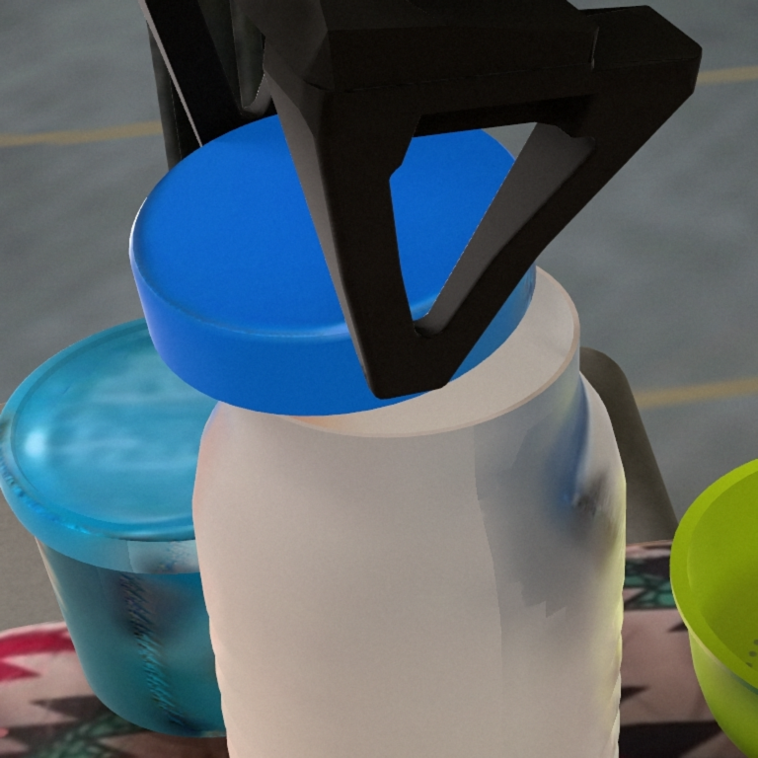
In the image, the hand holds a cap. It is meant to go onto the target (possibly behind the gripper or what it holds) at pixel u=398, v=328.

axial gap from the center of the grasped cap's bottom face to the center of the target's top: 8.1 mm
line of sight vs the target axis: 56°
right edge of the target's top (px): [579, 315]
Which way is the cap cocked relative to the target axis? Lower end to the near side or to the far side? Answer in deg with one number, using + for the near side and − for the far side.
-6
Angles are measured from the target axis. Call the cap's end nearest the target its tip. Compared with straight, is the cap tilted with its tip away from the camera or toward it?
It's tilted with its tip away from the camera.
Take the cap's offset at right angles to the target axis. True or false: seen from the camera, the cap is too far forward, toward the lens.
False
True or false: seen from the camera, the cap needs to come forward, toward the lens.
True
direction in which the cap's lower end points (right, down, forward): [0.12, 0.75, 0.65]
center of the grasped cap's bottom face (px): [340, 283]
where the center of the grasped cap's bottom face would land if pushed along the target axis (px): [343, 317]
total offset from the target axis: 12.2 mm
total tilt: 7°
